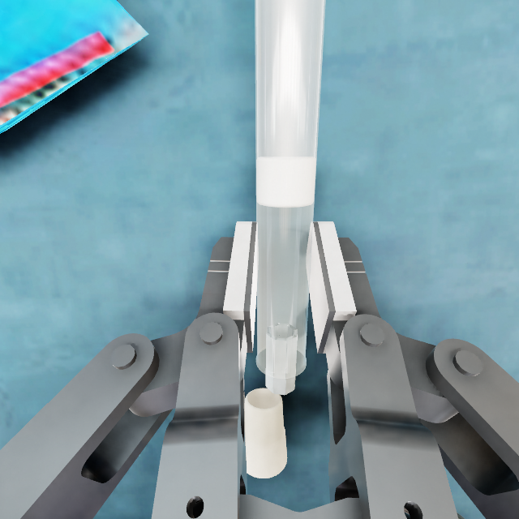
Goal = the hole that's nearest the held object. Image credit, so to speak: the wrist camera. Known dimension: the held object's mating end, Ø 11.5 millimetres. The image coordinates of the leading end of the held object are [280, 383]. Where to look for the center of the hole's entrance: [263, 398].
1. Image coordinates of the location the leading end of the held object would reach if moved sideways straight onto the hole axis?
[263, 388]

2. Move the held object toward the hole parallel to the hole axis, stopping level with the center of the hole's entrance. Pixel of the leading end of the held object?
[280, 392]

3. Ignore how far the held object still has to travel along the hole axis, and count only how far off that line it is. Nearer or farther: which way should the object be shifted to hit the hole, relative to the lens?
Nearer

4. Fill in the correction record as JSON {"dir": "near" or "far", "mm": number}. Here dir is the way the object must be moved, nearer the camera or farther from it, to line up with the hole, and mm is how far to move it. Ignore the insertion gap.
{"dir": "near", "mm": 3.9}

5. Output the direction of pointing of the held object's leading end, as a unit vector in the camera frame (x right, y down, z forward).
[0.00, 0.94, 0.33]

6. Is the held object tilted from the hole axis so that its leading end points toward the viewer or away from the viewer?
away

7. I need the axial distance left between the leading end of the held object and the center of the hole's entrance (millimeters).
4.0 mm

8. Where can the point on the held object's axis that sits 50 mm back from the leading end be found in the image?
[283, 267]

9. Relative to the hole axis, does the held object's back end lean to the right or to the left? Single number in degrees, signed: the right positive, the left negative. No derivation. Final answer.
0

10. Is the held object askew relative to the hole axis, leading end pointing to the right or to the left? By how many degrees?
0 degrees
